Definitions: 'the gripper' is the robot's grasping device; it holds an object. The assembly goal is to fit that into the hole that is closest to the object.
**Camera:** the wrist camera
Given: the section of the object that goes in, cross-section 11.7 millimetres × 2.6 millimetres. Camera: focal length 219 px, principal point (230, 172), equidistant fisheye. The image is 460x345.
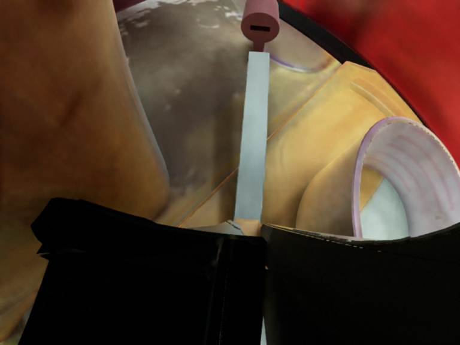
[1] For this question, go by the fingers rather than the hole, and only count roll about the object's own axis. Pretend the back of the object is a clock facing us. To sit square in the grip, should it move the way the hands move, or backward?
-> It should move the way the hands move, 8°.
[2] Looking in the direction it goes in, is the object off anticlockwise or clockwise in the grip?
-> anticlockwise
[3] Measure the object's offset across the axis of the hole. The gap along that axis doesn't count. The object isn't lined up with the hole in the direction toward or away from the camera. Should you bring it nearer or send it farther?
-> Nearer
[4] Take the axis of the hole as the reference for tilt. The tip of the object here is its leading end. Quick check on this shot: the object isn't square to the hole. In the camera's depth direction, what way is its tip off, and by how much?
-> Toward the camera, 9°
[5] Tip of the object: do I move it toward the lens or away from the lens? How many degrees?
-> Away from the lens, 9°
